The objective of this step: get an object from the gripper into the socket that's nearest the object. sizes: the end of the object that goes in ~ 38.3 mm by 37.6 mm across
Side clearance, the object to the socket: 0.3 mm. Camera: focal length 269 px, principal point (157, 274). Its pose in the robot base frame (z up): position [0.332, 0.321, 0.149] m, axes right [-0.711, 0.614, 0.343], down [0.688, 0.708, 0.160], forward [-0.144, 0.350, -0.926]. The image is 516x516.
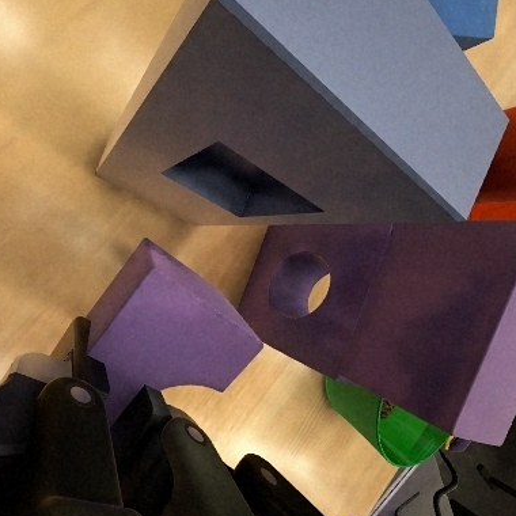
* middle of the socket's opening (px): (232, 190)
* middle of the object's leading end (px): (196, 281)
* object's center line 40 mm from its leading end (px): (123, 372)
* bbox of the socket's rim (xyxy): [159, 140, 325, 217]
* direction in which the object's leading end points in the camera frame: [0.60, -0.78, -0.19]
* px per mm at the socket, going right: 3.2
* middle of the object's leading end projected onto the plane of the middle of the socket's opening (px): (235, 187)
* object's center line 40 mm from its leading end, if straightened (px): (149, 399)
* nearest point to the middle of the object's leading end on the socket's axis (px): (195, 281)

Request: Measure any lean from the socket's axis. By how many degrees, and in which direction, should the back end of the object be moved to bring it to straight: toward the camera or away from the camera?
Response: 8°, toward the camera

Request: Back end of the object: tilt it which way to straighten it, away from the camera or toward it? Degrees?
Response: Toward the camera, 8°

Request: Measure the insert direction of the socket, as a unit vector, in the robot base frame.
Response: [-0.90, -0.44, 0.00]

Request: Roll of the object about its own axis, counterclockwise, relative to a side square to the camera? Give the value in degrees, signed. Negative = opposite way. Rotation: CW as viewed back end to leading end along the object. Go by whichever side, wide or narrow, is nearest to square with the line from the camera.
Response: -23

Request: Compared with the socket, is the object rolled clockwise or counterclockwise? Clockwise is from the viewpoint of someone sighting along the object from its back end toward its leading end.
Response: counterclockwise

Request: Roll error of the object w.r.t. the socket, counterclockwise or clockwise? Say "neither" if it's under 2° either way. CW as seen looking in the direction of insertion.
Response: counterclockwise

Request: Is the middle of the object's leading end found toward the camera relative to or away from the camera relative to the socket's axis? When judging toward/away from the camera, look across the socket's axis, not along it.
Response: toward

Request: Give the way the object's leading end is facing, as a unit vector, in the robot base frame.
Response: [-0.93, -0.25, 0.26]

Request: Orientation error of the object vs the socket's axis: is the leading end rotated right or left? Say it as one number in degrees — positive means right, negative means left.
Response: 17

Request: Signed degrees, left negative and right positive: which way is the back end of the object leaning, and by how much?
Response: -17°

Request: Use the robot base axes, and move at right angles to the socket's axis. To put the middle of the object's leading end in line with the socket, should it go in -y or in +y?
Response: +y
